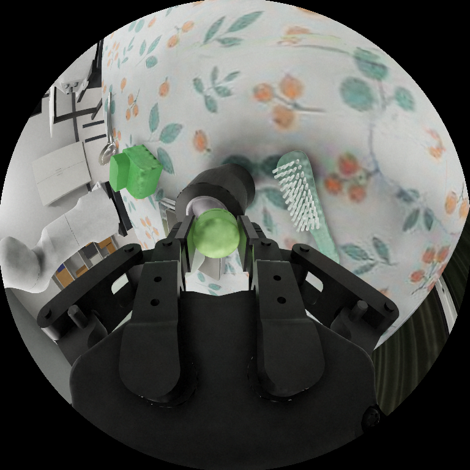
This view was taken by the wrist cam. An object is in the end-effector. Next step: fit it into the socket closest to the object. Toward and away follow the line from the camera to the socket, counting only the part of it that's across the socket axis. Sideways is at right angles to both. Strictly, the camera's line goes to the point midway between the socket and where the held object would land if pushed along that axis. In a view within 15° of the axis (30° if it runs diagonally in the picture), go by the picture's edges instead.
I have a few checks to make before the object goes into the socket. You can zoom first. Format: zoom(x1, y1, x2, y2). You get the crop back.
zoom(160, 160, 280, 280)
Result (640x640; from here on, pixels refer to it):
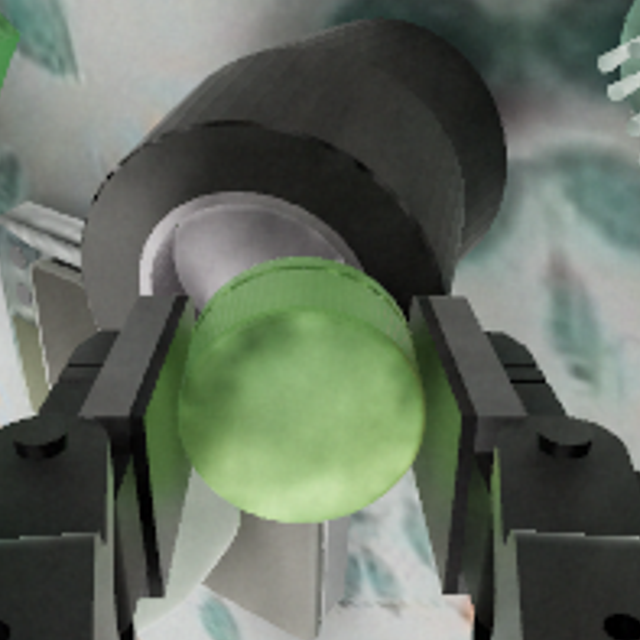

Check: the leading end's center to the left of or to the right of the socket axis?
right

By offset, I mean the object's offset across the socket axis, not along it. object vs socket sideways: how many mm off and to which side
9.7 mm, right

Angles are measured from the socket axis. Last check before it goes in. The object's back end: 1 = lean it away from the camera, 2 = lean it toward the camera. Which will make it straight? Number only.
1

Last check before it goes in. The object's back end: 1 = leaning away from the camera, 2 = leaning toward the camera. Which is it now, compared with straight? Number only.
2

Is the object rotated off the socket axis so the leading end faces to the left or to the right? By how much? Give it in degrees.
left, 8.7°

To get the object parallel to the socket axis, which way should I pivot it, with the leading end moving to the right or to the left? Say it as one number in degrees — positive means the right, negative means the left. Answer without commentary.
8.7

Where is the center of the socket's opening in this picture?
[252, 302]

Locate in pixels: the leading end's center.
[301, 362]

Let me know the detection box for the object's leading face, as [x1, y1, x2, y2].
[188, 256, 412, 457]

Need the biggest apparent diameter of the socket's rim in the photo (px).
218 px

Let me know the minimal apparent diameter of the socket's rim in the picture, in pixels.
175 px

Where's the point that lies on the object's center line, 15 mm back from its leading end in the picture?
[302, 418]

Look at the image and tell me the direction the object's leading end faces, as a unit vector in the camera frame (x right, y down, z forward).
[-0.11, -0.48, 0.87]

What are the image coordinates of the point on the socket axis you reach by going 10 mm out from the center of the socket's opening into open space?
[232, 341]

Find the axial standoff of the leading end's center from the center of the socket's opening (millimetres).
12.8 mm

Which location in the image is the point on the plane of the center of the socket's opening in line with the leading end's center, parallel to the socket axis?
[321, 310]
